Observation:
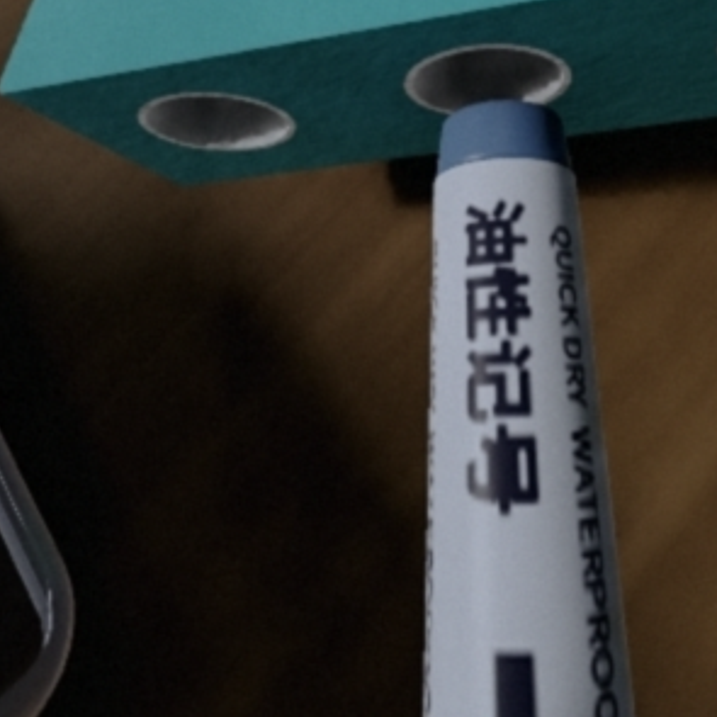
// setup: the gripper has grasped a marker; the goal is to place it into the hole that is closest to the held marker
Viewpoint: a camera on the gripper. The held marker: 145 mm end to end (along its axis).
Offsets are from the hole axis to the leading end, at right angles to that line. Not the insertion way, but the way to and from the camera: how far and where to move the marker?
4 mm closer to the camera
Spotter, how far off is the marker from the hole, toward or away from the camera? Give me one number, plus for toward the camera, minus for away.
-4 mm
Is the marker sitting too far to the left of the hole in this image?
No
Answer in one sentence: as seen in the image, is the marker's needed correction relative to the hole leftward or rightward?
Its needed correction is leftward.
